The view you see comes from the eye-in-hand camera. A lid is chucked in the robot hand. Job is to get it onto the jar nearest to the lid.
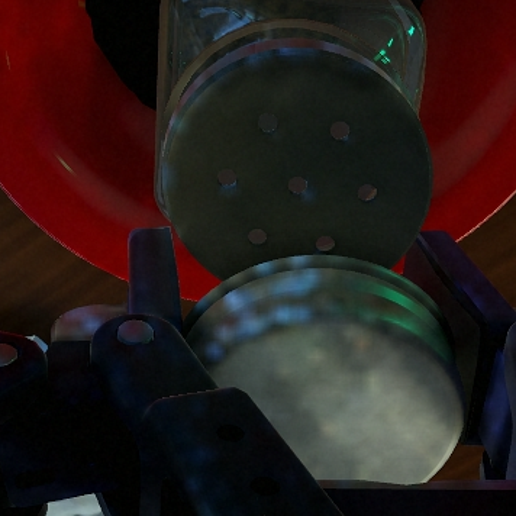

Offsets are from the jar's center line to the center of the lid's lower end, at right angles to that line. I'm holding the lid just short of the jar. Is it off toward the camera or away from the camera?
It's off away from the camera.

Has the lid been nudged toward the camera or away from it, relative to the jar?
Away from it

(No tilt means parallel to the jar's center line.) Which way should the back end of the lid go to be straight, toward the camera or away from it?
Toward the camera, by 9°.

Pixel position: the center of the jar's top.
(297, 187)

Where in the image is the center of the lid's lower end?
(312, 368)

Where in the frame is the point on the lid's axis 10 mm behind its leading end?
(322, 416)

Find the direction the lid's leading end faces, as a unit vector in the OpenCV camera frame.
[-0.01, -0.59, 0.81]

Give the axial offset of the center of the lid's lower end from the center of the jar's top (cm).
0.57 cm

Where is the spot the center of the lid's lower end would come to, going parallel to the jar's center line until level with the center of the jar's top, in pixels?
(307, 348)
